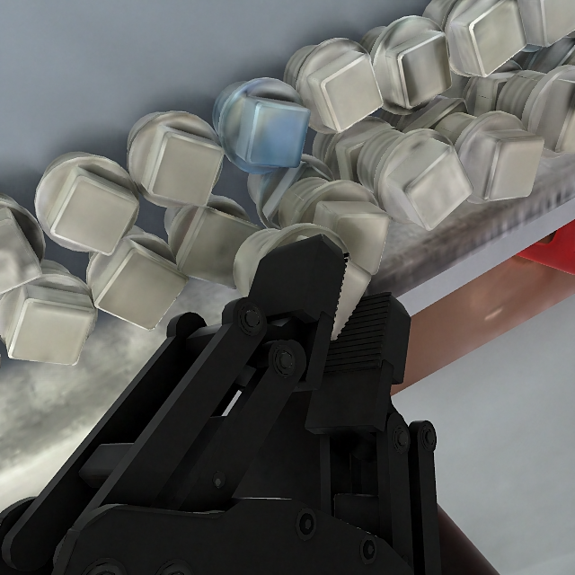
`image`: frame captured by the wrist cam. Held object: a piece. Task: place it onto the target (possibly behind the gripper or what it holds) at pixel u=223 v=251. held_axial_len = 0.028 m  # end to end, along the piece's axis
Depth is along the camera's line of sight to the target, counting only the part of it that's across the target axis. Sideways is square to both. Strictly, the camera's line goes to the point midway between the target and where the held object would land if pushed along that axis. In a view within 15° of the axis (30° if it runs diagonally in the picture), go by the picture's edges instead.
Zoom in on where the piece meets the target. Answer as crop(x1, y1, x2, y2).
crop(120, 130, 350, 360)
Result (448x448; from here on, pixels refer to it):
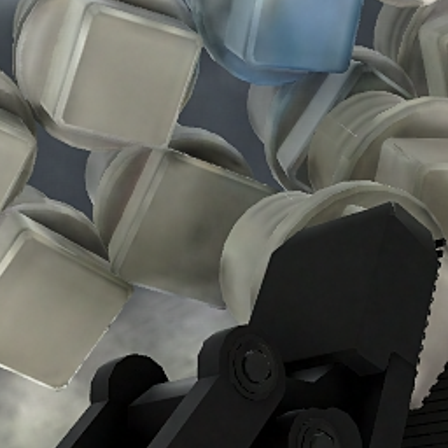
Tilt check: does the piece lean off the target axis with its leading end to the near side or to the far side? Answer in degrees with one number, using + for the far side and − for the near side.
4.1
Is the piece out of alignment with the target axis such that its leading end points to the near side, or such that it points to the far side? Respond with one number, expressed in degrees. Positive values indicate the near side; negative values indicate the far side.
-4.1
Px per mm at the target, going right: 6.8
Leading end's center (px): (282, 263)
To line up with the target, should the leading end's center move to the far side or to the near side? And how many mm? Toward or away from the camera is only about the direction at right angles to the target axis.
Far side, 2.0 mm
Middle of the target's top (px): (201, 236)
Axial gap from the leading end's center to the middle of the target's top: 22.0 mm
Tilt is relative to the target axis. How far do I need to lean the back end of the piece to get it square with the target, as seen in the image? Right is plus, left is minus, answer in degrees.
-11.6°
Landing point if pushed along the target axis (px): (220, 201)
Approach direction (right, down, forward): [-0.43, -0.44, 0.79]
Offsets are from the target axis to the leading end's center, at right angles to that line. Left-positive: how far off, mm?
-5.6 mm
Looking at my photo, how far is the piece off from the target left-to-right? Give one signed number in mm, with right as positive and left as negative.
+5.6 mm
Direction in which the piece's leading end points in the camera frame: [-0.53, -0.25, 0.81]
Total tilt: 12.3°
